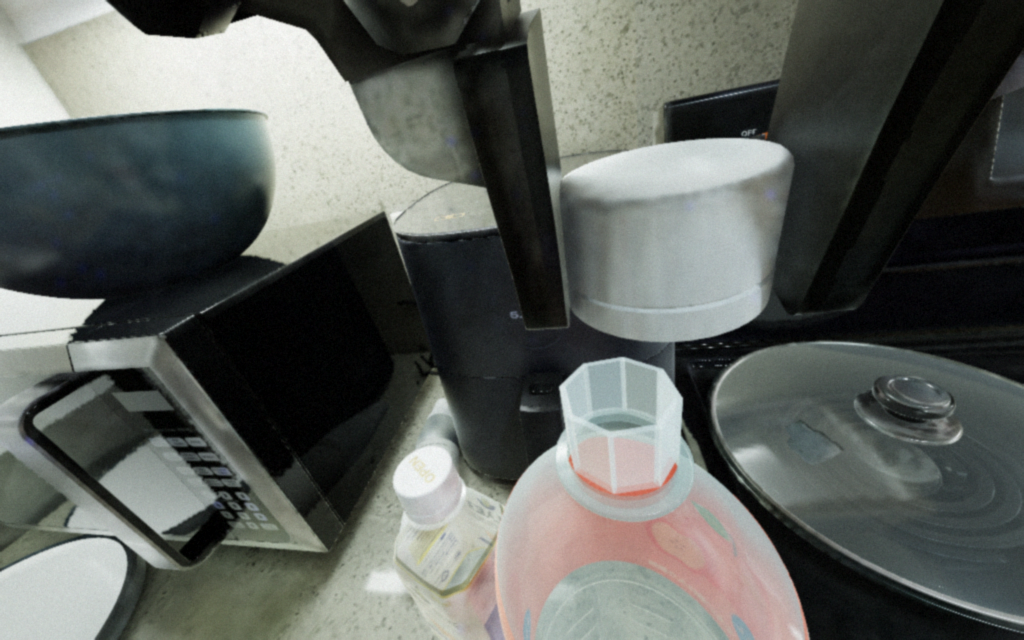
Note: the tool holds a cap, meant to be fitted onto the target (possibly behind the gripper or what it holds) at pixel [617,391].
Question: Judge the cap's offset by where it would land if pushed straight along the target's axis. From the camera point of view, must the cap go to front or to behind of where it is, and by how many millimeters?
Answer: To behind, 2.5 mm
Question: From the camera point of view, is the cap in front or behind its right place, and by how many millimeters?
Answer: In front, 2.5 mm
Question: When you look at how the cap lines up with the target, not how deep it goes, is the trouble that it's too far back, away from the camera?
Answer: No
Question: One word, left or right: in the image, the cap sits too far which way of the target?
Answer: right
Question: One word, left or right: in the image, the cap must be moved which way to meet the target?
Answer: left
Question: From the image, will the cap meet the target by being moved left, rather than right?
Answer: Yes
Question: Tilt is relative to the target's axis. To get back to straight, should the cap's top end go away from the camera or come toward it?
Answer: Away
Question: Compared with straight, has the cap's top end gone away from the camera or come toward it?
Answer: Toward
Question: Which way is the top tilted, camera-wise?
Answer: Toward the camera.
